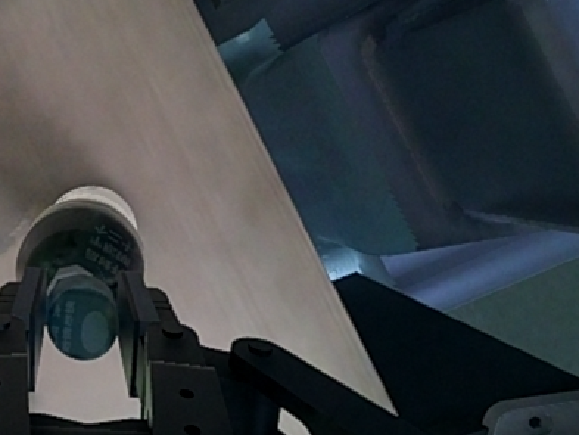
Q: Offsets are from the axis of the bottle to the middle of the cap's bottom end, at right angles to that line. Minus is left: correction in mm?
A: -5 mm

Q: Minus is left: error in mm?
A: 5 mm

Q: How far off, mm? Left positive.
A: -5 mm

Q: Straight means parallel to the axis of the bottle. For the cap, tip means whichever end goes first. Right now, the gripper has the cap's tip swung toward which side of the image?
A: Left

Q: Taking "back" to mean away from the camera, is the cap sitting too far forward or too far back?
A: too far forward
